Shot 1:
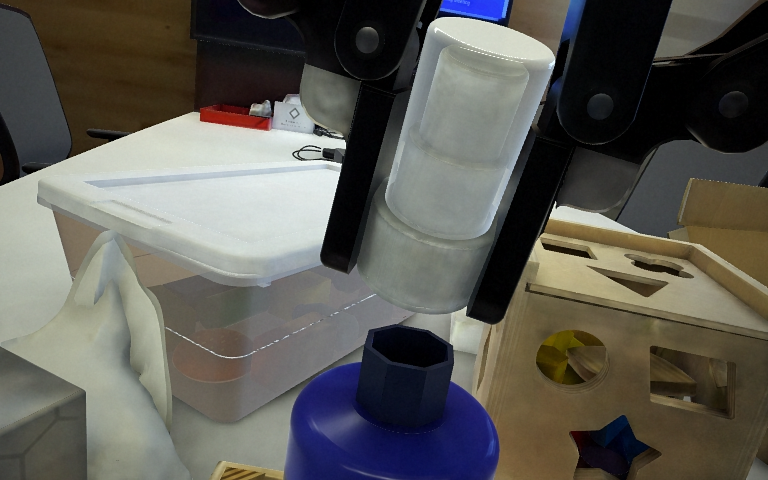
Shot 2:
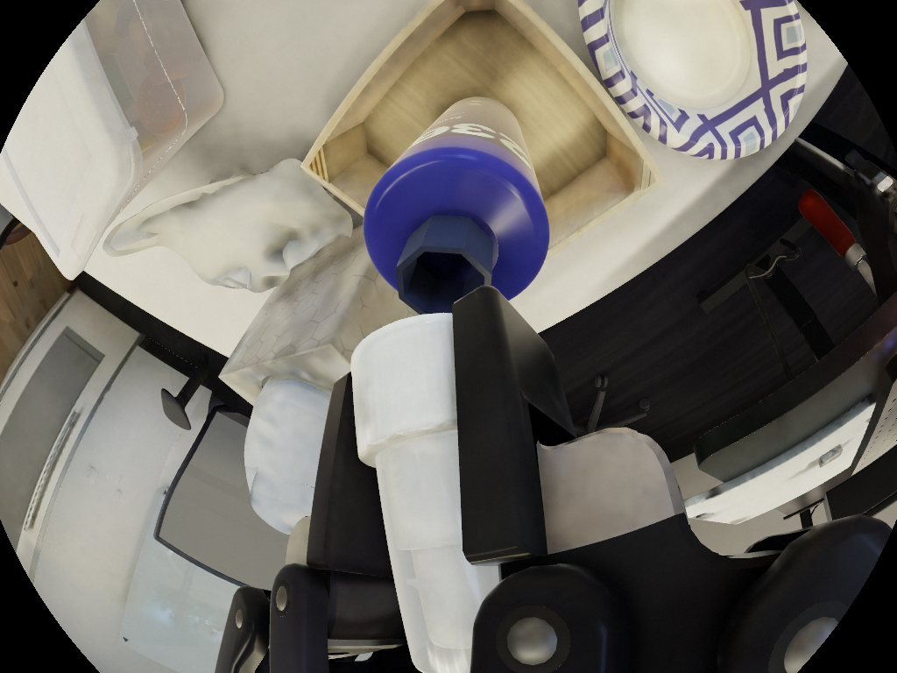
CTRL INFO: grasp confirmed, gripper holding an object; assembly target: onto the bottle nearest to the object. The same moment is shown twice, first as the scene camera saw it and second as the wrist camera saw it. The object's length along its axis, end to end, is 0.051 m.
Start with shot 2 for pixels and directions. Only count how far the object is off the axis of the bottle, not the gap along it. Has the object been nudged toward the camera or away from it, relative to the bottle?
Away from it

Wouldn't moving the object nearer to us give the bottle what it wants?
Yes

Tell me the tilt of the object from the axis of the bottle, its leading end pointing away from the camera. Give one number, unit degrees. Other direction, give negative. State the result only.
-7

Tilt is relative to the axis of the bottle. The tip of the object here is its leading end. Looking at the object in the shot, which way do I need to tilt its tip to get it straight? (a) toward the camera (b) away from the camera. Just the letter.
b

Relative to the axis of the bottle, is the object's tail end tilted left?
No
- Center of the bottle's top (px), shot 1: (409, 345)
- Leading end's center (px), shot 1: (417, 269)
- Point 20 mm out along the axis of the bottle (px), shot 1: (424, 265)
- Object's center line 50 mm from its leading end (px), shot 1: (491, 43)
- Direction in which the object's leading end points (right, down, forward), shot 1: [-0.21, 0.78, 0.59]
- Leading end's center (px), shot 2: (427, 359)
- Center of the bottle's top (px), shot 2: (442, 287)
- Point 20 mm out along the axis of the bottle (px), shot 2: (427, 357)
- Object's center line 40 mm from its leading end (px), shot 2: (472, 590)
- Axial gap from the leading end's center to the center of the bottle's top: 19.1 mm
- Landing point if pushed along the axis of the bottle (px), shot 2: (442, 293)
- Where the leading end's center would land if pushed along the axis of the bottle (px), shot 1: (403, 346)
